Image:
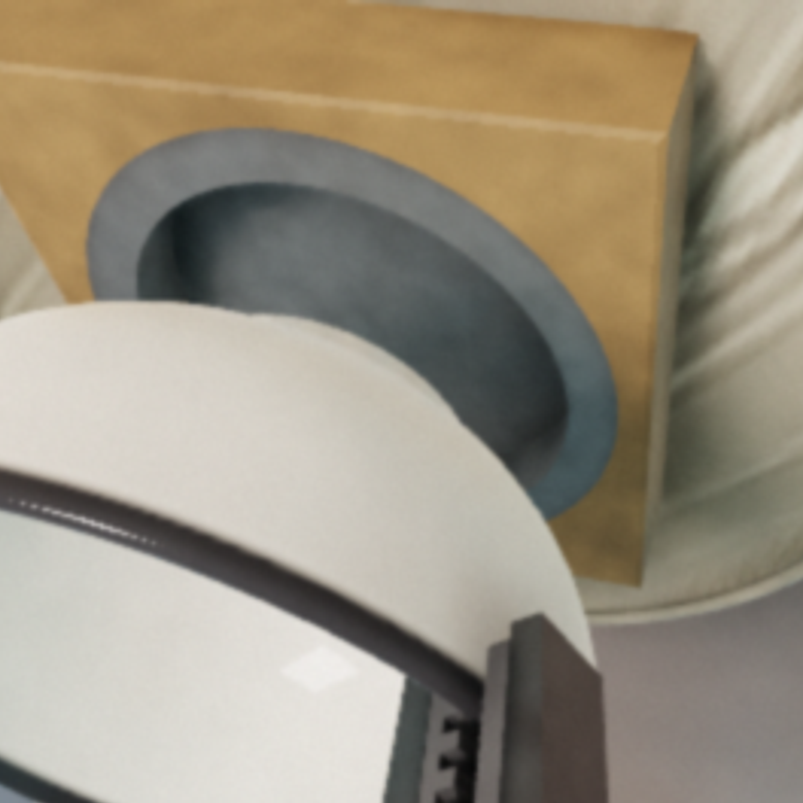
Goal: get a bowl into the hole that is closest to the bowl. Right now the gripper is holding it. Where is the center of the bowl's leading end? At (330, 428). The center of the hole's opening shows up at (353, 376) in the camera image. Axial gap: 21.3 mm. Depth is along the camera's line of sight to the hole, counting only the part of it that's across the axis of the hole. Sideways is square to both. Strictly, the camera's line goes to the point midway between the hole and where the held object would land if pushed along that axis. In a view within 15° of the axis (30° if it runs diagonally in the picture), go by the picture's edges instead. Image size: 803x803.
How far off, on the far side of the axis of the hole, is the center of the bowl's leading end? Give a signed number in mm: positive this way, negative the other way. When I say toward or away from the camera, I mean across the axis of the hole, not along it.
-13.0
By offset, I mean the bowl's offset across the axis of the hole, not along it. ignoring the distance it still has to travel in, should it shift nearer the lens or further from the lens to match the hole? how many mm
further from the lens, 13.0 mm
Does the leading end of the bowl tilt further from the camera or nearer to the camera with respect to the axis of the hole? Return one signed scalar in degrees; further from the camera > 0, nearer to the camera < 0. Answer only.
+1
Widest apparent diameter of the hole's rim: 465 px
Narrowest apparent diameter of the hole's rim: 279 px
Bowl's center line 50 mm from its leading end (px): (202, 700)
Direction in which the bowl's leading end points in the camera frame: [0.25, -0.83, 0.50]
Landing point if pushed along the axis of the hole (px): (373, 334)
